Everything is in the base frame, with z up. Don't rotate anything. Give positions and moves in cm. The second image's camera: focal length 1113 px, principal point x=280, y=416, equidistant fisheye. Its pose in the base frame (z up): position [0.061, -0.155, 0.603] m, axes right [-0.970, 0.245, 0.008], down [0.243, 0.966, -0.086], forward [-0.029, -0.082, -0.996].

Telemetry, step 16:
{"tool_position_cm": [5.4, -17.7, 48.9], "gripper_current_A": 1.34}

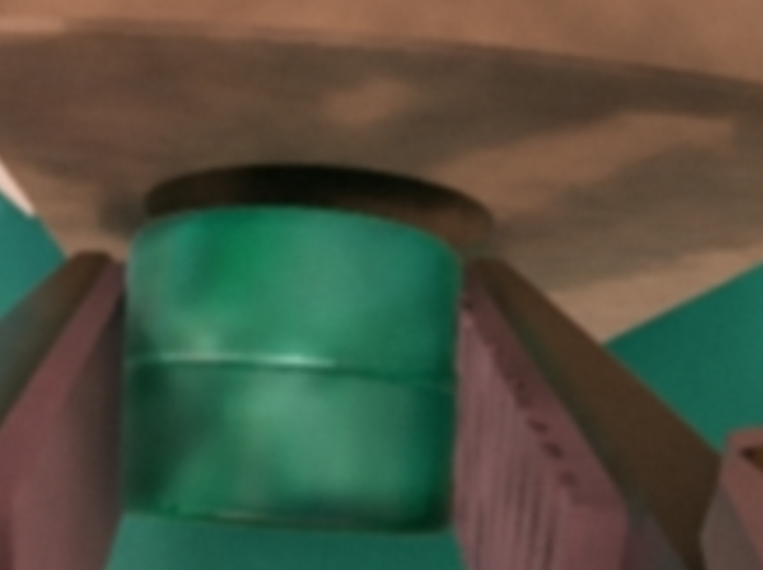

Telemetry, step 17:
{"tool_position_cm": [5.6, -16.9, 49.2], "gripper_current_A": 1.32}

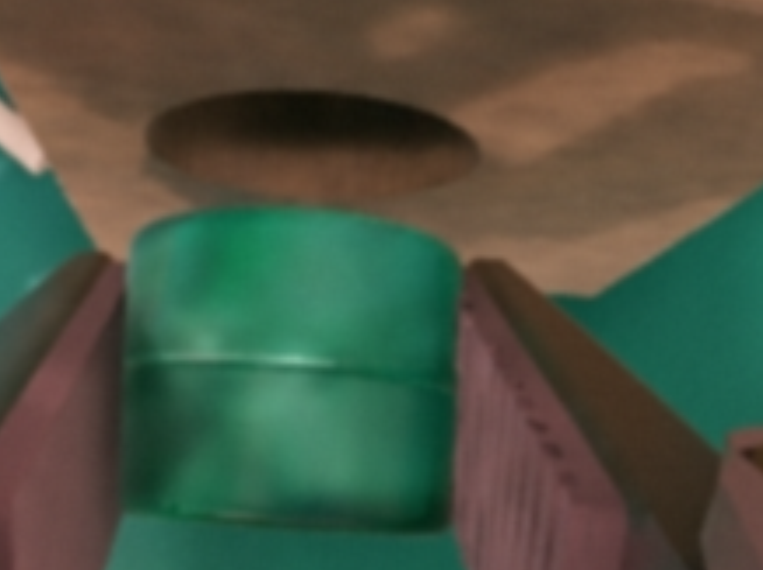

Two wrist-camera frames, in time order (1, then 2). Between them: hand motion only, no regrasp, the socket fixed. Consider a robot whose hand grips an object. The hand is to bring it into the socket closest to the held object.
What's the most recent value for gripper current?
1.32 A
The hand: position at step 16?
[5.4, -17.7, 48.9]
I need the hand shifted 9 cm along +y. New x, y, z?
[5.6, -7.9, 49.2]
